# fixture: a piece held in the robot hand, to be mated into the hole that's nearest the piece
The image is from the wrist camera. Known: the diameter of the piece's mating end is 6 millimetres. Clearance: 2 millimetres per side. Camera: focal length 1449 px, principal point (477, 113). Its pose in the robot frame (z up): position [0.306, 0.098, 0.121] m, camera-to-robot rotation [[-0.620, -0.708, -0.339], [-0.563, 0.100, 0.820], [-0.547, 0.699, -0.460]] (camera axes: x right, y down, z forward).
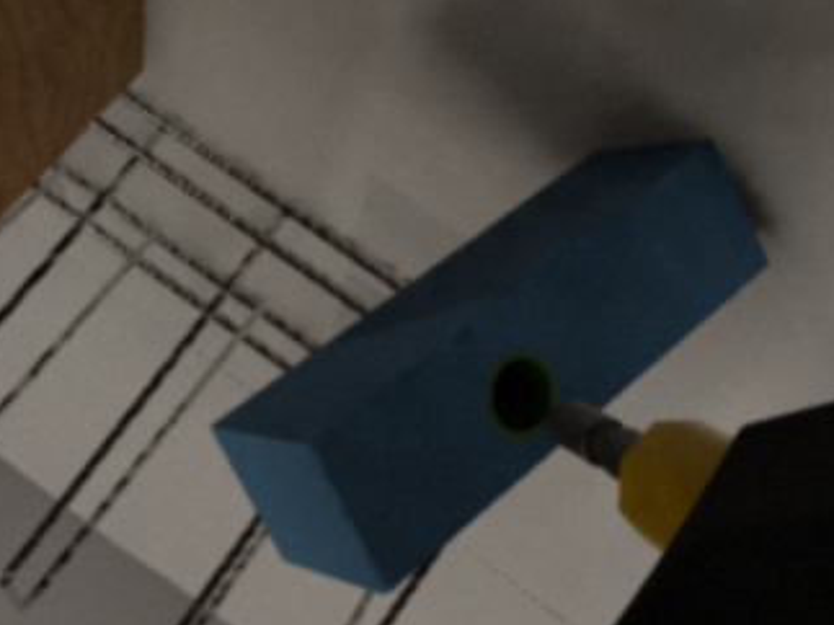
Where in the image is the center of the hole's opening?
(522, 395)
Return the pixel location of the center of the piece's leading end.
(554, 414)
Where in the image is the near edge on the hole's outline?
(492, 392)
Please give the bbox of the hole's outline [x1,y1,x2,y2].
[492, 358, 550, 432]
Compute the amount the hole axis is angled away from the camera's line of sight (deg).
36
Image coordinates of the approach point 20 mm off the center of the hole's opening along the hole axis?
(615, 404)
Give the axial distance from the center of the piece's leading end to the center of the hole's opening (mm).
16
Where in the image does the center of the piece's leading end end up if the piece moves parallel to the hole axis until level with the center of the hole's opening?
(483, 406)
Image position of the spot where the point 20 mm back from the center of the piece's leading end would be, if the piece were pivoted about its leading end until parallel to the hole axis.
(660, 426)
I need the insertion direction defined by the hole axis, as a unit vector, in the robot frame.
[0.00, 1.00, 0.00]
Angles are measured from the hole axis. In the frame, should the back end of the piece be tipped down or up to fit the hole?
up
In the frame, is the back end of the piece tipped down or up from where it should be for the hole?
down
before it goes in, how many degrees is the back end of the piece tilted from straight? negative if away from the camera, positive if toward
+11°
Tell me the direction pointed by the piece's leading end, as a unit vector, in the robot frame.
[-0.05, 0.97, -0.25]
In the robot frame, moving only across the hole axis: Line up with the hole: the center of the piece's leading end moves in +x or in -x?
-x
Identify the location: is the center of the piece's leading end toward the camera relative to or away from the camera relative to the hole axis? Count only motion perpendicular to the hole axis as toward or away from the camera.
Toward
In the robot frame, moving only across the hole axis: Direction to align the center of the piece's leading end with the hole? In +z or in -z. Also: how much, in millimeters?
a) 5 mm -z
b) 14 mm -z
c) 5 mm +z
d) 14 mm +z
a
